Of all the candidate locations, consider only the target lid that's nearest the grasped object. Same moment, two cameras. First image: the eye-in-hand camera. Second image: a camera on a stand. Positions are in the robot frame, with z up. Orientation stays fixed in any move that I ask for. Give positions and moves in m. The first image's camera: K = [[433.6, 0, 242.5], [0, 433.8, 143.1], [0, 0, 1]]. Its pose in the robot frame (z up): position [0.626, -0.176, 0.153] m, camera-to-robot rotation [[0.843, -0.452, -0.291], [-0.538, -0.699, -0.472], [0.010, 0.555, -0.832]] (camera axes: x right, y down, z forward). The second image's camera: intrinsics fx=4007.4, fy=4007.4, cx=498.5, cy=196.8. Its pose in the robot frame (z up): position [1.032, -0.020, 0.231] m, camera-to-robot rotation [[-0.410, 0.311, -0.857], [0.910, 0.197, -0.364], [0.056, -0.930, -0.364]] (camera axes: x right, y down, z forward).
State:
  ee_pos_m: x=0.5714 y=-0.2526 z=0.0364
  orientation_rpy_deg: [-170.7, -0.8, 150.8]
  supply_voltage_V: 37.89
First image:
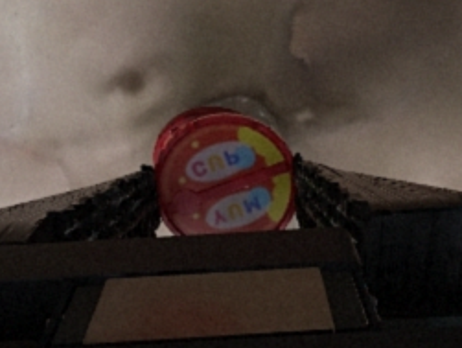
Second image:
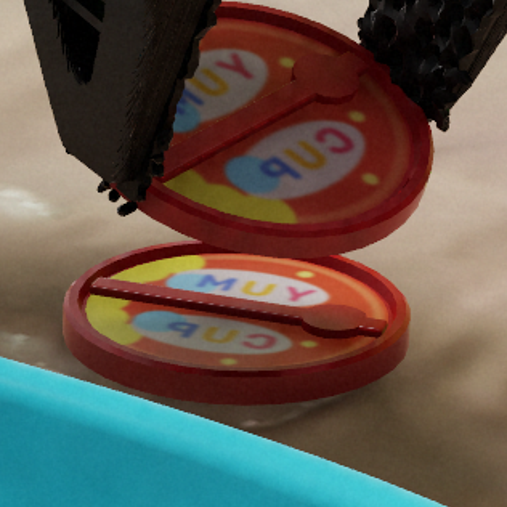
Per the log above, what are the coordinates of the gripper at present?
x=0.5714 y=-0.2526 z=0.0364

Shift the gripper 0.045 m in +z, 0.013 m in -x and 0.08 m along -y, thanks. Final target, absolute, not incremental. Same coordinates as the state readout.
x=0.5584 y=-0.3326 z=0.0814
